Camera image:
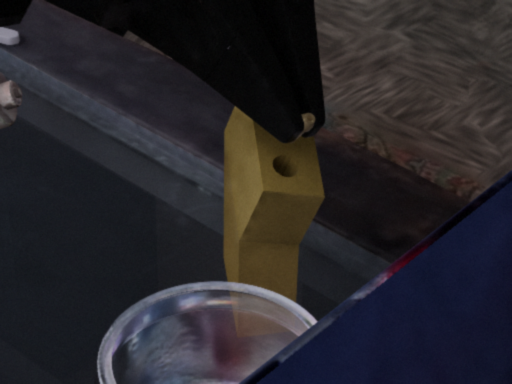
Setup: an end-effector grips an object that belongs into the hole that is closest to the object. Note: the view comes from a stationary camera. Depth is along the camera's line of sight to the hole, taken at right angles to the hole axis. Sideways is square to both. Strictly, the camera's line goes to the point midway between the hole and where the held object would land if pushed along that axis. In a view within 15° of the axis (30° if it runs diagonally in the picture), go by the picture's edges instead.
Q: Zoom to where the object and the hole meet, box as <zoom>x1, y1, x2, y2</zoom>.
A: <zoom>210, 70, 340, 200</zoom>
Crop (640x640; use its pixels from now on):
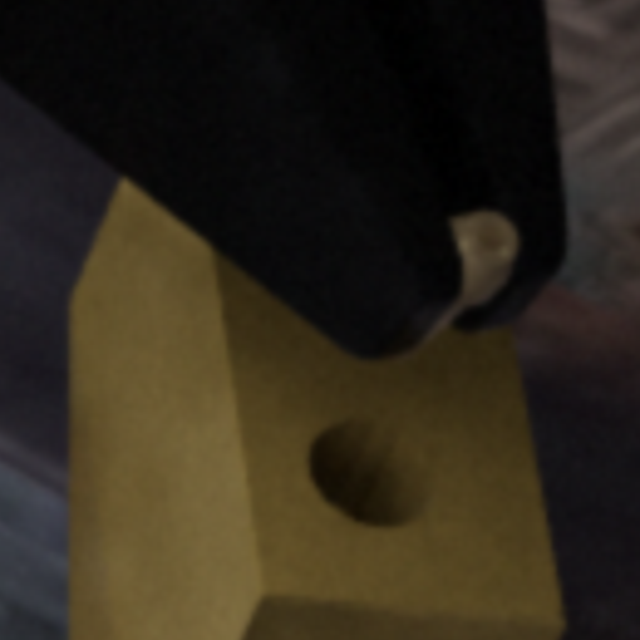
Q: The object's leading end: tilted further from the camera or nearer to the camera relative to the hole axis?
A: further
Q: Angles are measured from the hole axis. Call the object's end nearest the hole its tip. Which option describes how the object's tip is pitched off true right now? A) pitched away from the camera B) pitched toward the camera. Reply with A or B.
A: A
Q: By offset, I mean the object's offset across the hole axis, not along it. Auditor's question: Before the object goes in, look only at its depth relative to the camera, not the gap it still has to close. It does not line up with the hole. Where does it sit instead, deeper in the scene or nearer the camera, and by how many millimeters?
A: Nearer the camera, 4 mm
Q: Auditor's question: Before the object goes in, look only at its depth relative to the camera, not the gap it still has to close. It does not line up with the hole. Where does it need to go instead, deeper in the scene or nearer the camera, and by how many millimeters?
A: Deeper in the scene, 4 mm
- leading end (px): (388, 335)
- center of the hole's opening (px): (372, 473)
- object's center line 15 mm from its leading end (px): (488, 240)
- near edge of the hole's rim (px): (350, 519)
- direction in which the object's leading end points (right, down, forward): [-0.40, 0.37, 0.84]
